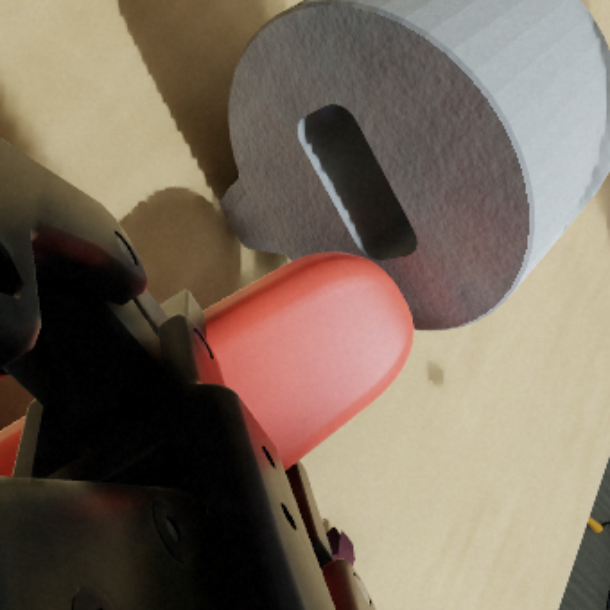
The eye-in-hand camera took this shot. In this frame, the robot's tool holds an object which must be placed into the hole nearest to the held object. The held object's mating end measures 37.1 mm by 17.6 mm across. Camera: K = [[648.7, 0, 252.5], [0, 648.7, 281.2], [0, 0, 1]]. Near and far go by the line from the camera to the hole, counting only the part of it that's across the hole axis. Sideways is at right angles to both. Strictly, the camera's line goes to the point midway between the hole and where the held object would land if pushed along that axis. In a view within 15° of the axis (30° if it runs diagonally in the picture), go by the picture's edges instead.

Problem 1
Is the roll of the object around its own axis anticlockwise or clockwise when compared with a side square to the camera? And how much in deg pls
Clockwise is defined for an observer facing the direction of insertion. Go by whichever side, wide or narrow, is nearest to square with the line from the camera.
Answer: Clockwise, 20.4°
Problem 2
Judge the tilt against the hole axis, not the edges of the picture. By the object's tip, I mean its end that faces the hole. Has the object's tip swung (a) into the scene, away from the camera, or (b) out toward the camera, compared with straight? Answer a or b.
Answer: b
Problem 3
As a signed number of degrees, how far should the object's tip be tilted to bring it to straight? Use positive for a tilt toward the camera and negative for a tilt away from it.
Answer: -23.0°
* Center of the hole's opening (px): (356, 186)
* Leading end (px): (390, 290)
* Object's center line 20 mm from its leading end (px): (318, 339)
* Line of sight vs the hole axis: 47.9°
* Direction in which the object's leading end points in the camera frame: [0.83, -0.55, 0.11]
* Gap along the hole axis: 7.6 mm
